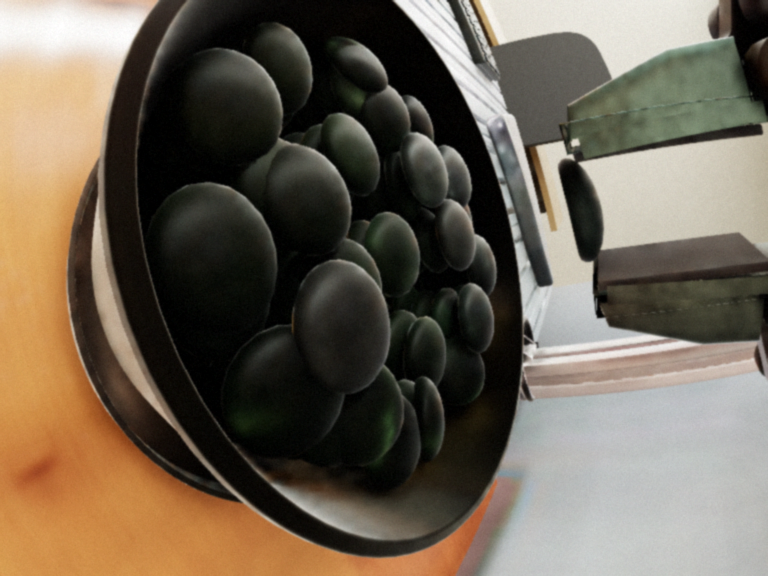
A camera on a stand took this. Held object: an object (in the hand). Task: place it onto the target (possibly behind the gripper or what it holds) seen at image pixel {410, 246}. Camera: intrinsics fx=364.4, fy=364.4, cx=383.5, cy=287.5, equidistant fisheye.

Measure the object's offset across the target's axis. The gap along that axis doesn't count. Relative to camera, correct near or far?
Far
